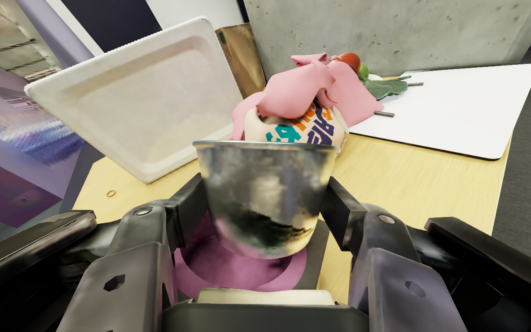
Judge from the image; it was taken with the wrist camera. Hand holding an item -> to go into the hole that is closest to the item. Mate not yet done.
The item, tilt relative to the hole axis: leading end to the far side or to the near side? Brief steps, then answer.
If it were straight, the item would be seen about 51° from end-on
It's seen about 62° from end-on
Its rear end leans 62 - 51 = 11° to the far side, so its leading end points to the near side
So: Near side

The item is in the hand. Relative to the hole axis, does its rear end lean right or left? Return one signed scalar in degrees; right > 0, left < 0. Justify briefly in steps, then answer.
Leading end at (263, 229)
50 mm back along its center line: (266, 149)
If it were straight, that would be at (280, 153)
The difference has a component of 14.2 px left
At about 1.76 px/mm, that's 14.2 / 1.76 = 8.1 mm
Its rear end leans asin(8.1 / 50) = 9° that way, so its leading end points right
So: -9

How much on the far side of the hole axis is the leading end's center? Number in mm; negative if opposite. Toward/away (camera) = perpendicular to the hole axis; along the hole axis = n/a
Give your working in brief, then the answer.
Leading end at (263, 229), hole at (241, 231)
Gap along the axis ≈ 7.9 mm
Pushed straight in, it lands at (260, 239)
Its miss has a component of 4.2 px to the near side
Scale that way ≈ 1.12 px/mm
Offset = 4.2 / 1.12 = 3.8 mm
So: -3.8
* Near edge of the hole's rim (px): (224, 287)
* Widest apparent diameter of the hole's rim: 114 px
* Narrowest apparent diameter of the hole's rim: 86 px
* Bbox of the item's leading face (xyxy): [215, 211, 309, 261]
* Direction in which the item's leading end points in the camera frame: [-0.04, 0.99, 0.09]
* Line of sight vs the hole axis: 49°
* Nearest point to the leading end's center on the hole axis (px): (242, 221)
